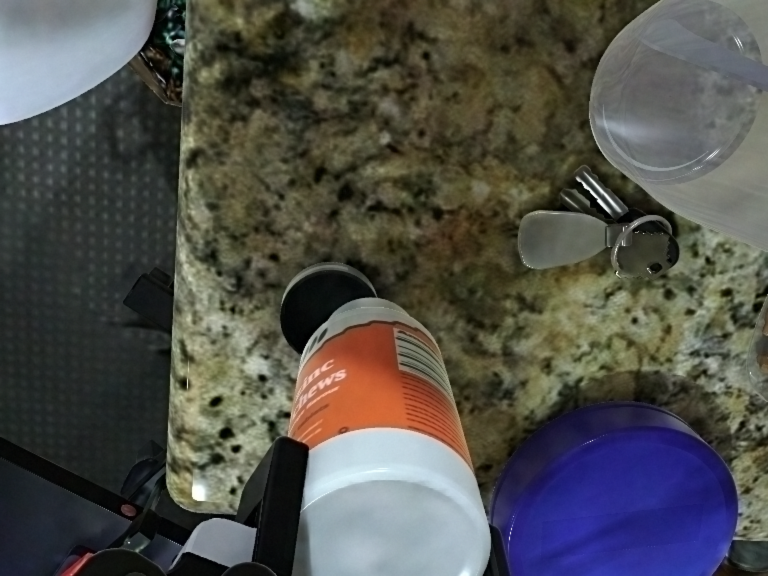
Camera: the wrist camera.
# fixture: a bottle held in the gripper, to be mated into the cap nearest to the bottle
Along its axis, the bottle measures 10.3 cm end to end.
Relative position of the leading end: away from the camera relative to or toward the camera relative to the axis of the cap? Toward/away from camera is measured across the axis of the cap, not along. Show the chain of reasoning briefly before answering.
Leading end at [369, 341], cap at [330, 318]
Gap along the axis ≈ 8.4 mm
Pushed straight in, it lands at [368, 332]
Its miss has a component of 19.2 px away from the camera
Scale that way ≈ 2.35 px/mm
Offset = 19.2 / 2.35 = 8.2 mm
Answer: Away
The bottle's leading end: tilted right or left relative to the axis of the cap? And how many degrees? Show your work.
Leading end at [369, 341]
50 mm back along its center line: [374, 418]
If it were straight, that would be at [383, 404]
The difference has a component of 11.1 px left
At about 3.27 px/mm, that's 11.1 / 3.27 = 3.4 mm
Its back end leans asin(3.4 / 50) = 4° that way, so its leading end points right
Answer: Right, 4°
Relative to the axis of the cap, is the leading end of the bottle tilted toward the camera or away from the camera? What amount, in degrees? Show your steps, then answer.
Leading end at [369, 341]
50 mm back along its center line: [374, 418]
If it were straight, that would be at [383, 404]
The difference has a component of 12.5 px away from the camera
At about 2.89 px/mm, that's 12.5 / 2.89 = 4.3 mm
Its back end leans asin(4.3 / 50) = 5° that way, so its leading end points toward the camera
Answer: Toward, 5°
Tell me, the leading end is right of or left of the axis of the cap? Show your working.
Leading end at [369, 341], cap at [330, 318]
Gap along the axis ≈ 8.4 mm
Pushed straight in, it lands at [368, 332]
Its miss has a component of 34.9 px right
Scale that way ≈ 2.53 px/mm
Offset = 34.9 / 2.53 = 13.8 mm
Answer: Right
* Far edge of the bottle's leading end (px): [375, 381]
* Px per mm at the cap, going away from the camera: 2.4
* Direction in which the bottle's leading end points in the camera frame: [-0.05, -0.39, 0.92]
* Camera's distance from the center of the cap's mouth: 23.2 cm
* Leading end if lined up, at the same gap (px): [331, 326]
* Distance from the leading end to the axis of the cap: 16.1 mm
